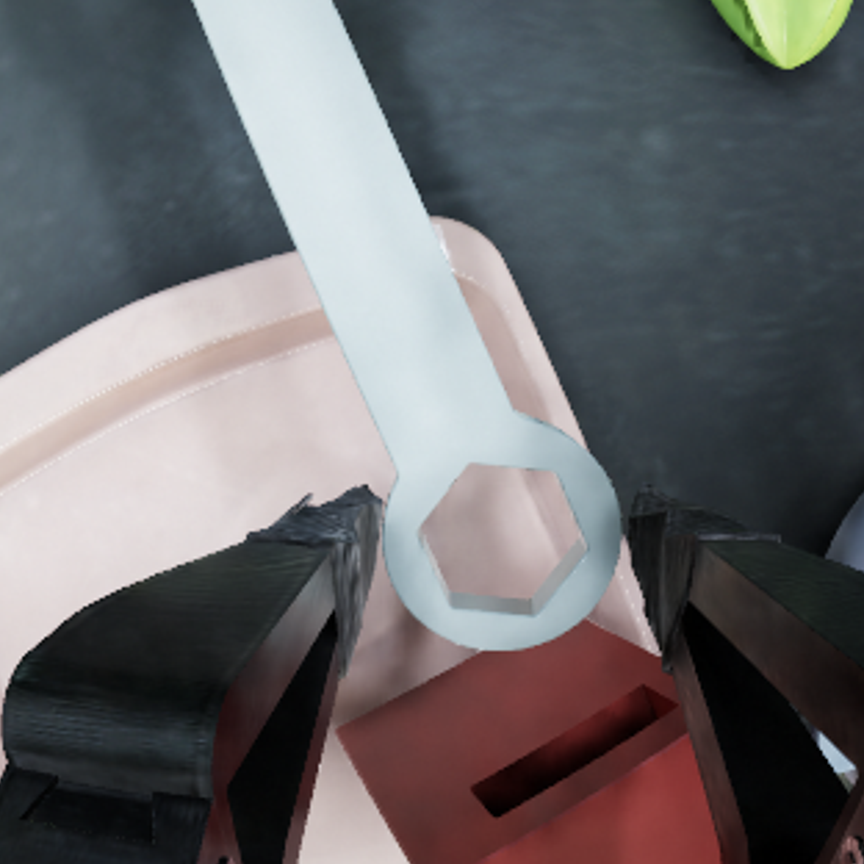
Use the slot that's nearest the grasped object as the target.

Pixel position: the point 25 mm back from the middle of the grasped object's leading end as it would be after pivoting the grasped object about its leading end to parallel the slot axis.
(489, 498)
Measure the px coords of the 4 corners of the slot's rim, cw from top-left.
(468, 787), (642, 683), (680, 705), (495, 819)
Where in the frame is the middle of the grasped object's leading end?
(546, 631)
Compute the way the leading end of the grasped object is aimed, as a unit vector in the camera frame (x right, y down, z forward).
[0.41, 0.91, 0.03]
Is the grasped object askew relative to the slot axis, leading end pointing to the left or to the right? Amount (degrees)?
1° right
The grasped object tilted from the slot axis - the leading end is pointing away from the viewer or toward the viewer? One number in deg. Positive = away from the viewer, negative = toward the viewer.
-3
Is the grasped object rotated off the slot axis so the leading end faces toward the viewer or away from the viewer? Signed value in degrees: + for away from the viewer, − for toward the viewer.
-3
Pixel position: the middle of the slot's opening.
(574, 748)
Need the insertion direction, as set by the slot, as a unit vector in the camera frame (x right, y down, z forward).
[0.38, 0.92, 0.09]
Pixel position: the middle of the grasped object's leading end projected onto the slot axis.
(525, 641)
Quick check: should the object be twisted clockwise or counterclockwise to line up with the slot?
counterclockwise
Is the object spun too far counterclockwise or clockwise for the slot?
Clockwise
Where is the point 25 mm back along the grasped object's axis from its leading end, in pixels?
(485, 497)
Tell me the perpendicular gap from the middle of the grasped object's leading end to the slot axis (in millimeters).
3.8
